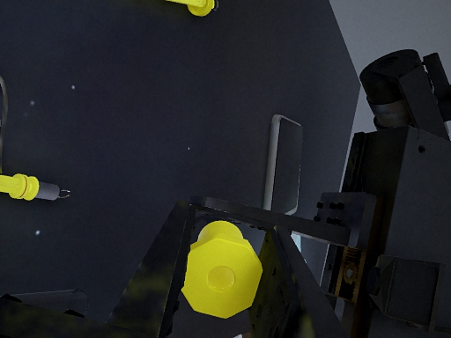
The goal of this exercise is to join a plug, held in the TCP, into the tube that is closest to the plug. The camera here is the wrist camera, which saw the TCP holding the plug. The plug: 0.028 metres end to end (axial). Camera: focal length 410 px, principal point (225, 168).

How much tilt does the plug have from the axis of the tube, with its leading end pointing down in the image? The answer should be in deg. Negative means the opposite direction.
-19
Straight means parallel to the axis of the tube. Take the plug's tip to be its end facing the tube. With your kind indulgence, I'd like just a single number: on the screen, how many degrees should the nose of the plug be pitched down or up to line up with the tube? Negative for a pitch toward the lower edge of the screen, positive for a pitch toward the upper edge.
-19°
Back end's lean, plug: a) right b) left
b
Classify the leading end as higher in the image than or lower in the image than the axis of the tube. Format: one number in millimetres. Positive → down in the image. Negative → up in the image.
1
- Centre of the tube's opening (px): (214, 239)
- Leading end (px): (220, 242)
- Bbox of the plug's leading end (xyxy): [197, 220, 243, 263]
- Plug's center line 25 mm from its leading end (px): (220, 274)
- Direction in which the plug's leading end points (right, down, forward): [-0.02, -0.20, 0.98]
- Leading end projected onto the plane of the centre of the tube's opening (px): (218, 241)
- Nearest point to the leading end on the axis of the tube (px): (215, 240)
